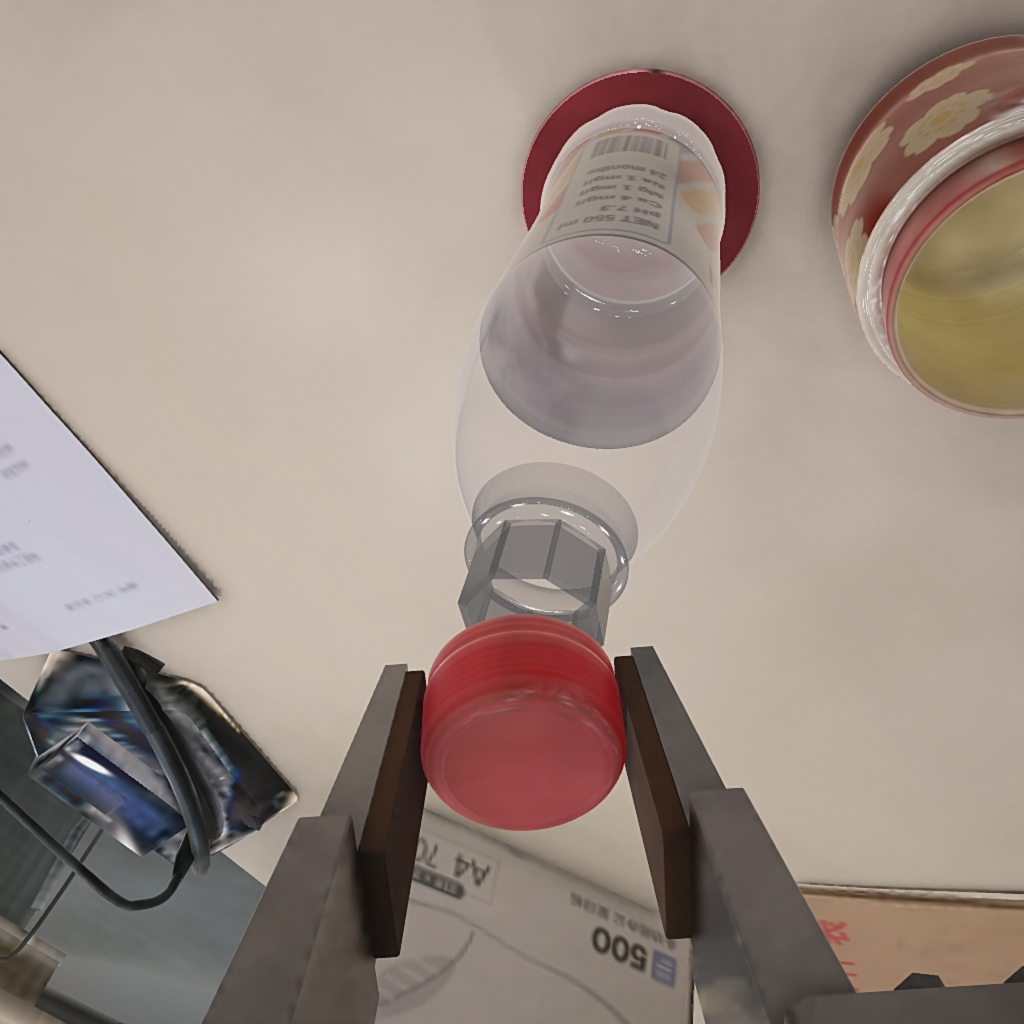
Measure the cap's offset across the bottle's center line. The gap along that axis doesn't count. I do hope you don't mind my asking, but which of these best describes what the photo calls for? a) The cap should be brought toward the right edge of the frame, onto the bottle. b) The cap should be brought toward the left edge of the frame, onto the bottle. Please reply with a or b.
b

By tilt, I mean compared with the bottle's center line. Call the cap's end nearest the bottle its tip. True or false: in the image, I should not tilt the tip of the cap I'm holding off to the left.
True

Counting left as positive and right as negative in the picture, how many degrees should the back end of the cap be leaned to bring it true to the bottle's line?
10°

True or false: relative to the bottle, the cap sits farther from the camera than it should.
True

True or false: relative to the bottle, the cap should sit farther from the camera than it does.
False

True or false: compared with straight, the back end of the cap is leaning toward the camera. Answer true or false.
true

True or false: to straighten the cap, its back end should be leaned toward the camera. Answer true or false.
false
